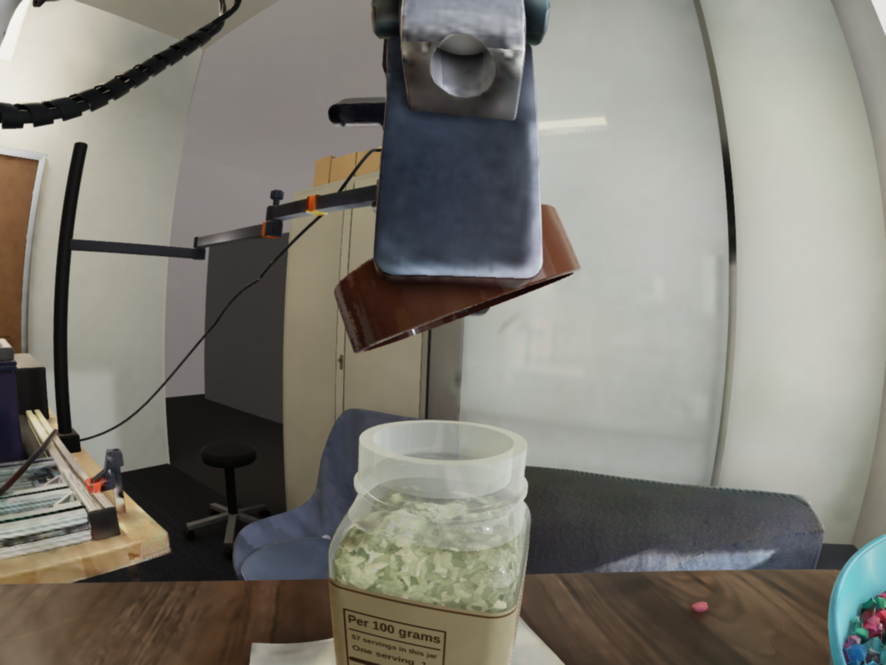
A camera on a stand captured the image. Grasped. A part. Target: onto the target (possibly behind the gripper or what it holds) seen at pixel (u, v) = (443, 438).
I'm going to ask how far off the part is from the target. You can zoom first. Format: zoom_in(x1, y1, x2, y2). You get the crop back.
zoom_in(250, 155, 760, 665)
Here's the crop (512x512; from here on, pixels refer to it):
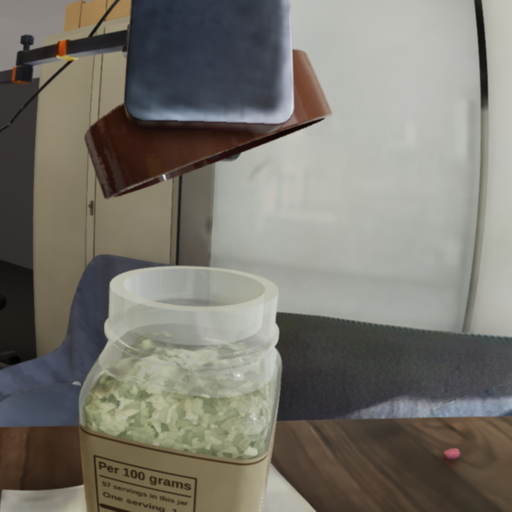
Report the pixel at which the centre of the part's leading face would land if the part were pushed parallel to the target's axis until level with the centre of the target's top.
(212, 305)
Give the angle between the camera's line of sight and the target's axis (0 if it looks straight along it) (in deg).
75 deg
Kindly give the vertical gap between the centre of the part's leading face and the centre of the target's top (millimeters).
28.2 mm
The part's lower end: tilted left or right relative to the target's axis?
right
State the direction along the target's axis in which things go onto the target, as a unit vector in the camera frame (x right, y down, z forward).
[-0.04, 1.00, 0.03]
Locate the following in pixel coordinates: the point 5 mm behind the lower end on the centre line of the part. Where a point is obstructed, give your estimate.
(210, 133)
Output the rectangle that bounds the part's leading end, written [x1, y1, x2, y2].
[105, 114, 333, 200]
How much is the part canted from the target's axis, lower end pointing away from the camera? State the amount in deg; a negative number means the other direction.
-1
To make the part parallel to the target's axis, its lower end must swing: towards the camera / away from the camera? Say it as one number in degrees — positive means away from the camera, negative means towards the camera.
1
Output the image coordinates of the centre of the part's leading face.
(220, 158)
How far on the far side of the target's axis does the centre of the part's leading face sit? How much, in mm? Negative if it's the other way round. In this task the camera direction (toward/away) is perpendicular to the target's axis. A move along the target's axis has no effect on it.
-14.5
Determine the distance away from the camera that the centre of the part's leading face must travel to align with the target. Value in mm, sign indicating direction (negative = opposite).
14.5
